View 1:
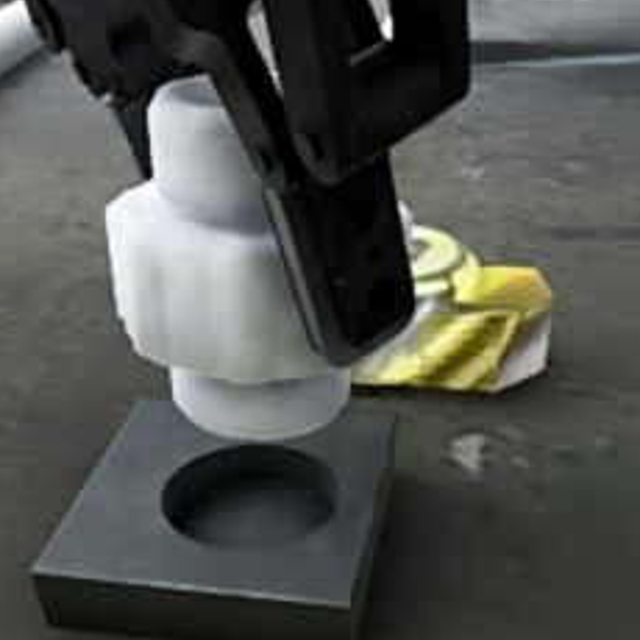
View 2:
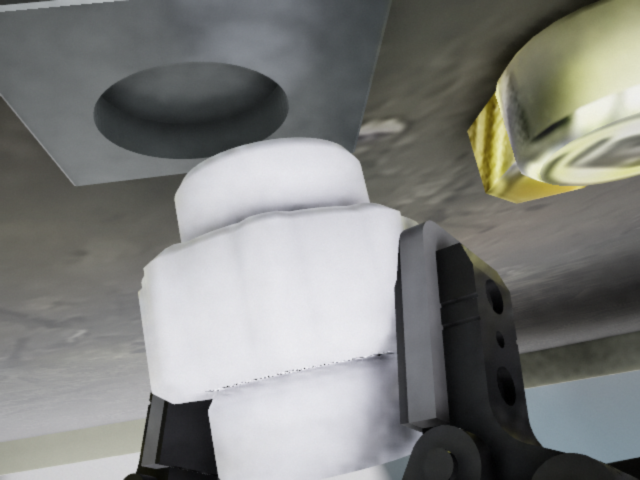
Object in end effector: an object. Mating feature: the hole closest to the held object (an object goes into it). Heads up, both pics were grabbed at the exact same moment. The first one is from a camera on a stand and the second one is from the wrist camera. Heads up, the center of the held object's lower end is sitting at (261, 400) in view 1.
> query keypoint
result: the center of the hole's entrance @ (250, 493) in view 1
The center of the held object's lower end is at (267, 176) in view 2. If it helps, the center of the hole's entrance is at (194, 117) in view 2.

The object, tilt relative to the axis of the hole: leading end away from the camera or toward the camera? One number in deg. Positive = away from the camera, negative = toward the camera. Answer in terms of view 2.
-2
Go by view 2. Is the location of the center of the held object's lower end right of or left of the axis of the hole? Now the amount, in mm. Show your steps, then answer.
Leading end at (267, 176), hole at (194, 117)
Gap along the axis ≈ 17.0 mm
Pushed straight in, it lands at (257, 110)
Its miss has a component of 63.7 px right
Scale that way ≈ 4.25 px/mm
Offset = 63.7 / 4.25 = 15.0 mm
So: Right, 15.0 mm
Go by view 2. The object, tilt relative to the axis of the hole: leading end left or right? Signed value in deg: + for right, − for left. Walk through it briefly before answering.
Leading end at (267, 176)
50 mm back along its center line: (310, 394)
If it were straight, that would be at (298, 396)
The difference has a component of 12.9 px right
At about 4.78 px/mm, that's 12.9 / 4.78 = 2.7 mm
Its tail end leans asin(2.7 / 50) = 3° that way, so its leading end points left
So: -3
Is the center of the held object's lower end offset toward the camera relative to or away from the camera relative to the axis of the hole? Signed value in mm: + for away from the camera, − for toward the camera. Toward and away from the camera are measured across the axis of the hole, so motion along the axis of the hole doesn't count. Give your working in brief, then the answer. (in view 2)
View 2: leading end at (267, 176), hole at (194, 117)
View 1: leading end at (261, 400), hole at (250, 493)
Let g be the gap along the axis, d the offset away from view 2's camera, and s the offset to the right in view 2
s ≈ 15.0 mm
In view 2 it looks 14.5 mm out along the axis: 0.87 g + 0.49 d - 0.03 s = 14.5
In view 1 it looks 4.7 mm across the axis (right is positive): 0.95 d + 0.3 s = 4.7
Solving: g = 17.1 mm, d = 0.2 mm
So: 0.2
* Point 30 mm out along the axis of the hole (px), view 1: (240, 381)
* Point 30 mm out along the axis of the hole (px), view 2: (207, 237)
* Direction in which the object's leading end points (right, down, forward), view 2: [-0.21, -0.95, 0.25]
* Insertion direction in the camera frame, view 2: [-0.16, -0.94, 0.29]
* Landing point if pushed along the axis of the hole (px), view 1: (265, 460)
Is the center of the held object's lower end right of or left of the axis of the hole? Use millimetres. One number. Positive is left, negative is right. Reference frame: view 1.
-4.5
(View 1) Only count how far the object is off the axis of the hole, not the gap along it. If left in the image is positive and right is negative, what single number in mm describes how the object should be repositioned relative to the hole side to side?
+4.5 mm
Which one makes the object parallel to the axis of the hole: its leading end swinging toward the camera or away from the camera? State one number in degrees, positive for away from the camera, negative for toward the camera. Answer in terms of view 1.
2
